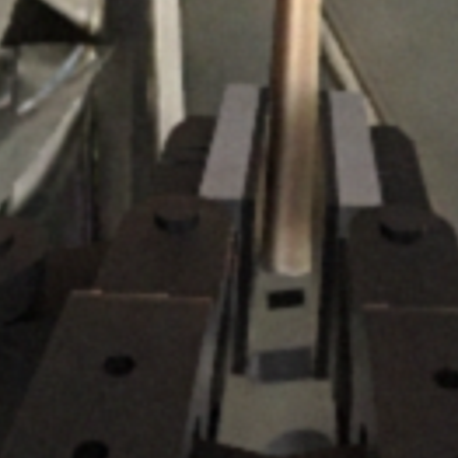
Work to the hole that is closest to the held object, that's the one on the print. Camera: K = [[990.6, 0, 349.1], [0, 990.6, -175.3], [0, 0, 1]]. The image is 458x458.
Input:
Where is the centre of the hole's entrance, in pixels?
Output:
(292, 364)
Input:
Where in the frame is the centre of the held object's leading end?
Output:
(284, 268)
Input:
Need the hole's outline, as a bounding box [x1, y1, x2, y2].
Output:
[252, 345, 332, 382]
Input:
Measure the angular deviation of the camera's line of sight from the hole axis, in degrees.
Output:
61
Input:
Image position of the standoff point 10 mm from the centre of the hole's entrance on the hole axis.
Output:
(288, 299)
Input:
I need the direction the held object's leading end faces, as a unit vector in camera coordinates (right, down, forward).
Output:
[-0.06, 1.00, 0.01]
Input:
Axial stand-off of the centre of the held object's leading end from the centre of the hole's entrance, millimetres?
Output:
15.7 mm
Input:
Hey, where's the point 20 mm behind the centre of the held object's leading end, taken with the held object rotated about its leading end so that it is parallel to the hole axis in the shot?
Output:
(275, 136)
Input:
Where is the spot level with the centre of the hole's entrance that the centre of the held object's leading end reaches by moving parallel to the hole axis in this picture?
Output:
(291, 370)
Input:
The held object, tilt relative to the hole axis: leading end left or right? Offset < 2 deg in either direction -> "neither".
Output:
left
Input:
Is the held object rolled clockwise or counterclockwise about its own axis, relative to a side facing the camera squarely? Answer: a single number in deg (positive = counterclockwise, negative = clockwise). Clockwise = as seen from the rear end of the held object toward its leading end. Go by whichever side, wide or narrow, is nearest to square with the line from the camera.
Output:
+3
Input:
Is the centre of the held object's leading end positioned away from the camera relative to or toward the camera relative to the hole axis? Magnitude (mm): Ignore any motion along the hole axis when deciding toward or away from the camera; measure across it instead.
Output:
1.8 mm toward
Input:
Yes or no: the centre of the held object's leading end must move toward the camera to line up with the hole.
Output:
no
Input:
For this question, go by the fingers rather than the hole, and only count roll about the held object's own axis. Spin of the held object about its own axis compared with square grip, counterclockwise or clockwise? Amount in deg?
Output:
2 deg counterclockwise
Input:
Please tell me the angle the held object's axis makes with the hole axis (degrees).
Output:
7
